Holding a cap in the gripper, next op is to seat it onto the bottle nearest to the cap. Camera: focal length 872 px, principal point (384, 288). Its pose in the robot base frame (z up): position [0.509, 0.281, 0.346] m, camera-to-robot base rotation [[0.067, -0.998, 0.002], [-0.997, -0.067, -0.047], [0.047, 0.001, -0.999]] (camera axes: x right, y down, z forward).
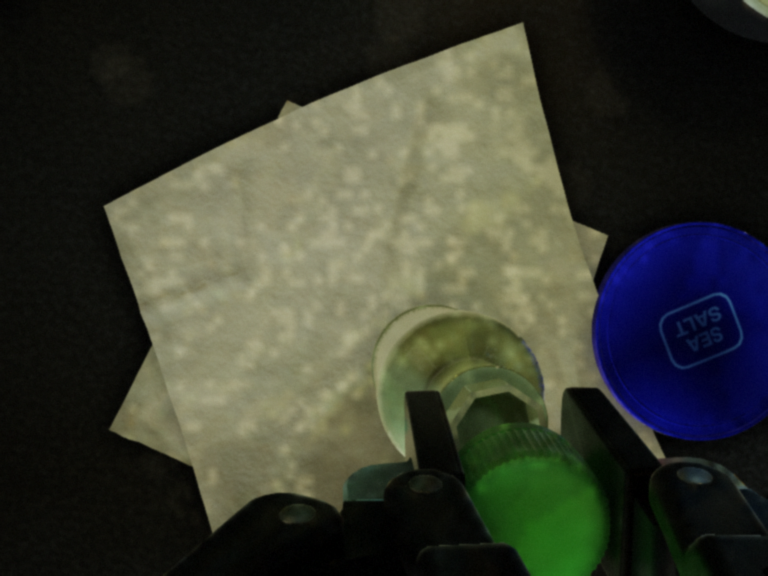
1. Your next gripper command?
Swing the cap's back end 9° toward the top of the picture, pivoting on its leading end. Shift the cap 1 mm right and 6 mm toward the top of the picture. Then push it straight on.

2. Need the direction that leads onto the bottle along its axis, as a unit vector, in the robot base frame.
[0.00, 0.00, -1.00]

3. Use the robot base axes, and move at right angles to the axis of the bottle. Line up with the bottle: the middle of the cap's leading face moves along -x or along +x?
+x

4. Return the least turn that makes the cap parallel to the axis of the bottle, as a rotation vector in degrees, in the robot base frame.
[0, 9, 0]

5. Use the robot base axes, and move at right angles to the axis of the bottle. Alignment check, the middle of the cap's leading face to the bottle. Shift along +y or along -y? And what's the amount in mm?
-y, 1 mm

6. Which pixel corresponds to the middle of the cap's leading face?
(516, 492)

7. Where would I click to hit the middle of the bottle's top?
(499, 435)

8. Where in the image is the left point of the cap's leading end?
(443, 493)

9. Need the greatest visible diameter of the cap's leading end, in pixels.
146 px

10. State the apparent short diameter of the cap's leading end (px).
137 px

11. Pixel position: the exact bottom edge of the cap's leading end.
(513, 561)

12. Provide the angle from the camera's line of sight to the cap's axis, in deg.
24°

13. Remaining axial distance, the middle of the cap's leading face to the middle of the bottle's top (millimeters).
Hard to tell when looking along the axis: probably 9 to 28 mm. A side view would help.

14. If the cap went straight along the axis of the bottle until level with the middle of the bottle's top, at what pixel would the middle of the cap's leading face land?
(493, 465)
